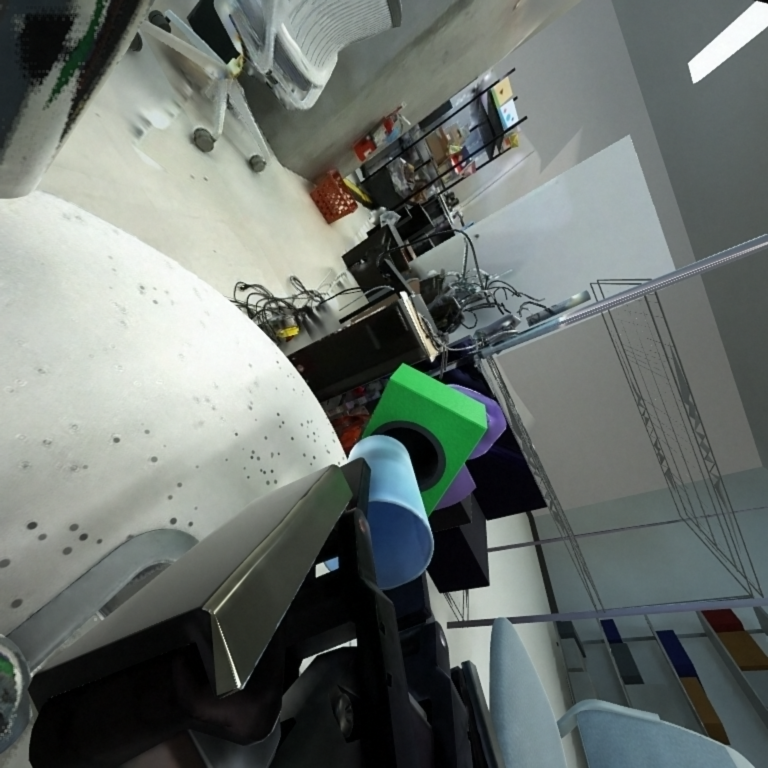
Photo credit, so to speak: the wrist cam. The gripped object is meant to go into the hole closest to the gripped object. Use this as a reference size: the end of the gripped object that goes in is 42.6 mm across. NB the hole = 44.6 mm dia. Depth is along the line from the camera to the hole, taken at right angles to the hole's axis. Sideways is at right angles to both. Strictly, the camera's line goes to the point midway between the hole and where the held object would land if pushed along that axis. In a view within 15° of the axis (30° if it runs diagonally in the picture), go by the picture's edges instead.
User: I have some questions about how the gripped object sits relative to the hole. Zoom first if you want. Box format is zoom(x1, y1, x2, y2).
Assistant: zoom(220, 380, 460, 620)
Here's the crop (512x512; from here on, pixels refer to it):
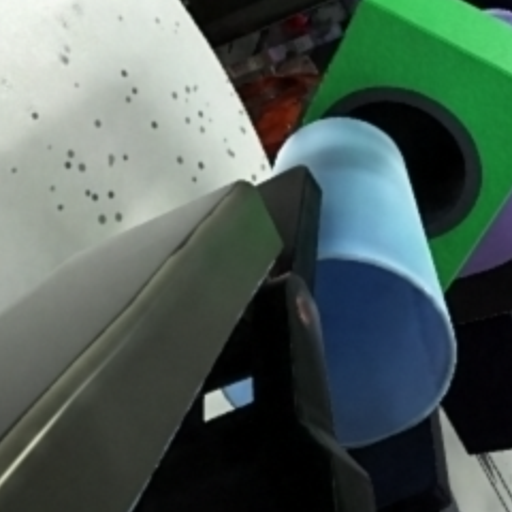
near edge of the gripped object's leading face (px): (362, 119)
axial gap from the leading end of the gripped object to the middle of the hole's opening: 15.0 mm
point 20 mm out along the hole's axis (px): (378, 203)
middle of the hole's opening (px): (393, 167)
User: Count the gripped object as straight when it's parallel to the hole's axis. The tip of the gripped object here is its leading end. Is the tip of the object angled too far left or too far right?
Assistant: Too far left
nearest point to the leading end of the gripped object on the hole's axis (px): (382, 193)
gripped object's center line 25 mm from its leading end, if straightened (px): (313, 226)
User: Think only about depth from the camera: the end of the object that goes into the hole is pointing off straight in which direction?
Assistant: Away from the camera
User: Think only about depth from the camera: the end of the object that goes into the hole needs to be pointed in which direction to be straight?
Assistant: Toward the camera
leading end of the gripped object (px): (340, 174)
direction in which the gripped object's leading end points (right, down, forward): [0.01, -0.30, 0.95]
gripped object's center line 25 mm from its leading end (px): (338, 228)
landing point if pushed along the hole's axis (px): (353, 149)
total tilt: 15 deg
